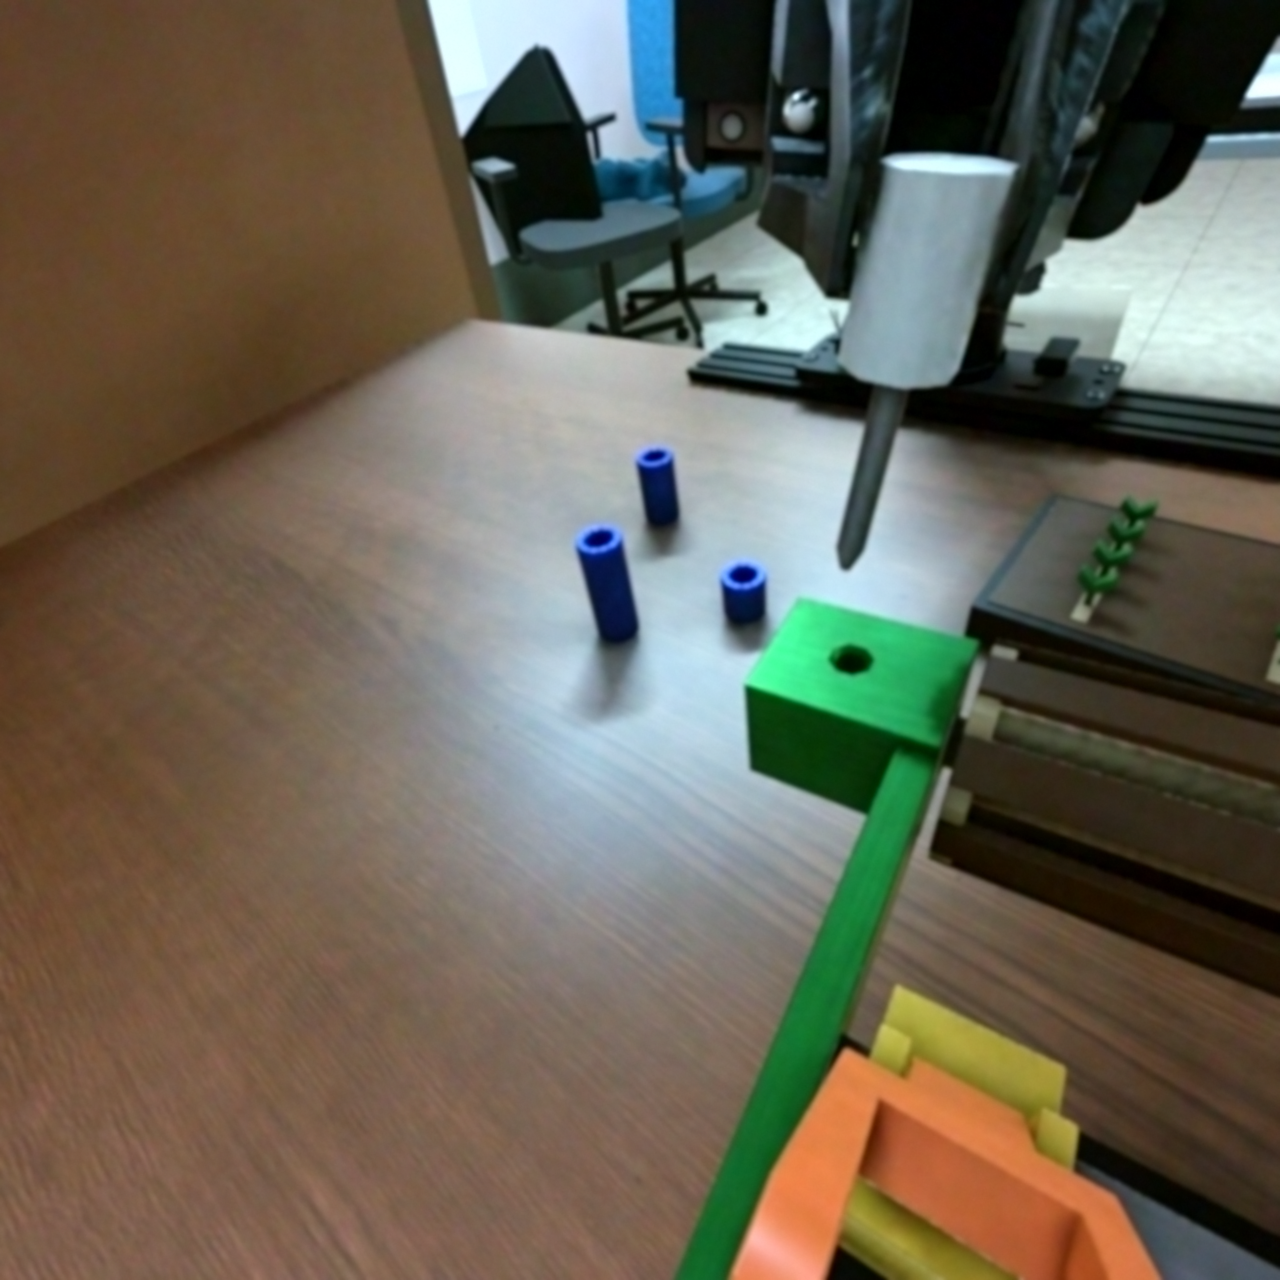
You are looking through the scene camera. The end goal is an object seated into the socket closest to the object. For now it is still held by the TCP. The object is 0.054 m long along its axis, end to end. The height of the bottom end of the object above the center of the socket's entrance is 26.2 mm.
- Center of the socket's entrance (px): (850, 659)
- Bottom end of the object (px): (845, 569)
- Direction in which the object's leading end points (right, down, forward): [-0.01, 0.75, 0.66]
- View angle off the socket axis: 45°
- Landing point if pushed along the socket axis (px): (837, 680)

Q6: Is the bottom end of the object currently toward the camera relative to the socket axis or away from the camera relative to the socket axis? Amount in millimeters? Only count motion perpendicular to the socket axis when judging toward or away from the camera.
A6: Toward, 5.8 mm

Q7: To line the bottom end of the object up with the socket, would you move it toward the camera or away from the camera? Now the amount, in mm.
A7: Away, 5.8 mm

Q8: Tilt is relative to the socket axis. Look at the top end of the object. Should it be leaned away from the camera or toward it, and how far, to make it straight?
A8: Toward the camera, 4 degrees
